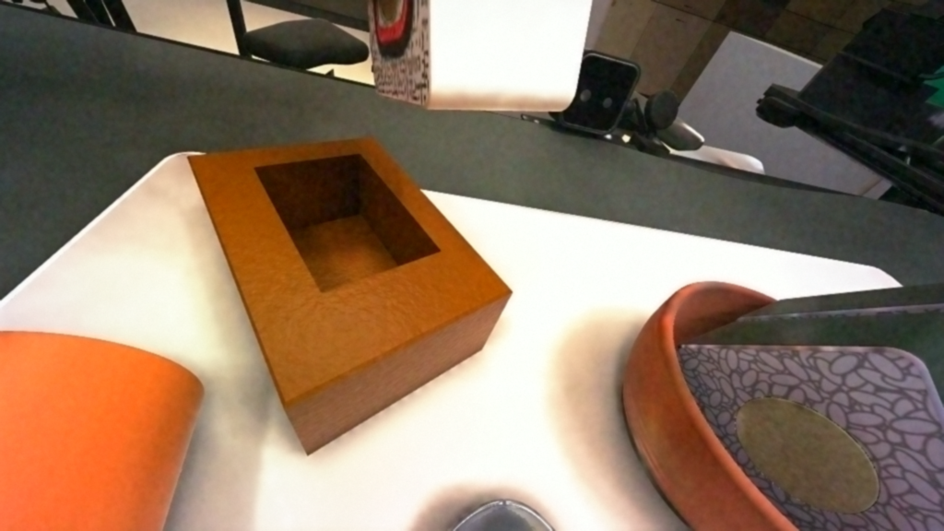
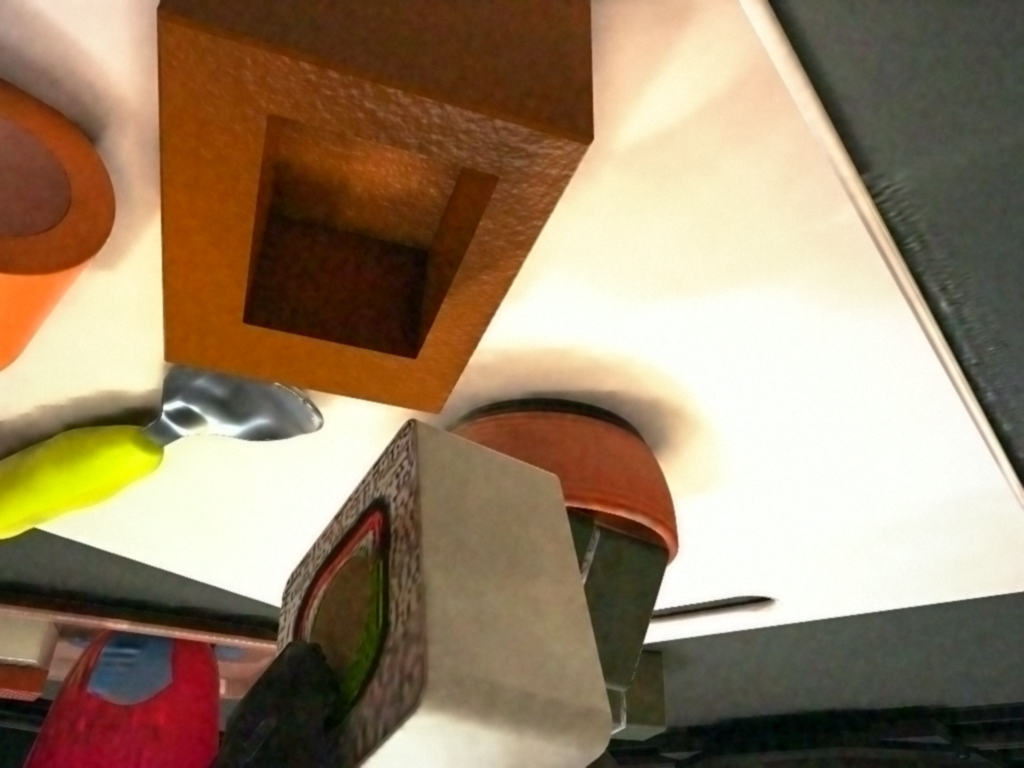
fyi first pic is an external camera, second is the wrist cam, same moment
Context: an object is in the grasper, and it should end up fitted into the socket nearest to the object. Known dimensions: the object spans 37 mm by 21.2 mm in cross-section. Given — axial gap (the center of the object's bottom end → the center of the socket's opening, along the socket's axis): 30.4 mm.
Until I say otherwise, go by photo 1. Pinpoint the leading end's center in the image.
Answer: [455, 102]
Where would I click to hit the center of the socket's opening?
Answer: [344, 208]
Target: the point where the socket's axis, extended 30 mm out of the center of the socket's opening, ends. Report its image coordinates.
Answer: [337, 68]
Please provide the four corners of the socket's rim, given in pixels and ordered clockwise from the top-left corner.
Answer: [252, 167], [360, 153], [441, 251], [321, 293]
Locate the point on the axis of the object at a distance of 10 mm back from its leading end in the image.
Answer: [457, 32]
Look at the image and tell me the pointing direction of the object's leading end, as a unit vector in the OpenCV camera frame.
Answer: [-0.04, 0.87, 0.49]
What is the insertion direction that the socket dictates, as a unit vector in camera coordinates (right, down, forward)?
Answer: [-0.24, 0.66, 0.71]
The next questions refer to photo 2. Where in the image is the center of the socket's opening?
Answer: [355, 258]
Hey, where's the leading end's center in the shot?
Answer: [414, 526]
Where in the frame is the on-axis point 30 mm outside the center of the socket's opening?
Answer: [321, 460]
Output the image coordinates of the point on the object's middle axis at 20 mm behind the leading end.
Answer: [420, 658]
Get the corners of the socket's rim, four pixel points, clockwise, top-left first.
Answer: [267, 112], [500, 176], [416, 359], [242, 323]
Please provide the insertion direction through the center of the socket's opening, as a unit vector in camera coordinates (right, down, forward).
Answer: [0.03, -0.85, 0.52]
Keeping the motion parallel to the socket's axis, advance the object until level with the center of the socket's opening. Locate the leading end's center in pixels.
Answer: [433, 339]
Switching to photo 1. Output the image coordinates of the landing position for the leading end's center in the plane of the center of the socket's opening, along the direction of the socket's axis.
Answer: [430, 231]
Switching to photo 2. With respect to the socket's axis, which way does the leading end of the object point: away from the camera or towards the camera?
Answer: away
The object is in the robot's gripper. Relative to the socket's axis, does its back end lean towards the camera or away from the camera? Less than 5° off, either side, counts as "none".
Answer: towards
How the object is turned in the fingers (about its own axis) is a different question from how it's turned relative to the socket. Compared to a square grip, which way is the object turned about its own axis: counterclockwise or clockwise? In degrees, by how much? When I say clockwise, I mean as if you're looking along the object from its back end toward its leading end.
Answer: 1° clockwise
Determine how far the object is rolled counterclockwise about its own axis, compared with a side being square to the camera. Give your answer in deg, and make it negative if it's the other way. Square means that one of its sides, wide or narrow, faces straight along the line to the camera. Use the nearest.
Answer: -31
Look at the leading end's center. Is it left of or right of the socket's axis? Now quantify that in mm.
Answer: 12.4 mm right
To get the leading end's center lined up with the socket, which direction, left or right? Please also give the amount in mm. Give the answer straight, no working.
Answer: 12.4 mm left
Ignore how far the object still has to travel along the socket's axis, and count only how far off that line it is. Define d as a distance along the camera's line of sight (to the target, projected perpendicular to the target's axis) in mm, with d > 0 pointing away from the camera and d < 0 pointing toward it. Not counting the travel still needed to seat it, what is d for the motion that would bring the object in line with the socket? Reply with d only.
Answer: -16.6
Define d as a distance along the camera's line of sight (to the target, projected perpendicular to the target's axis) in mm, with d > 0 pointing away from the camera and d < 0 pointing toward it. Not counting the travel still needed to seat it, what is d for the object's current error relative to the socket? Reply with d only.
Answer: 16.6
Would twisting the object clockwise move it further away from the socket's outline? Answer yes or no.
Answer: Yes
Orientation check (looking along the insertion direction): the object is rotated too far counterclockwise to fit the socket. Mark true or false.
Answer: False
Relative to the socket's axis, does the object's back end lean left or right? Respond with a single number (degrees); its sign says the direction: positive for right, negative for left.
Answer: 5
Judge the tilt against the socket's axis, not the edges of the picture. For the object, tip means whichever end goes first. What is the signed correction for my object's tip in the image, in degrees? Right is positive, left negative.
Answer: 5°
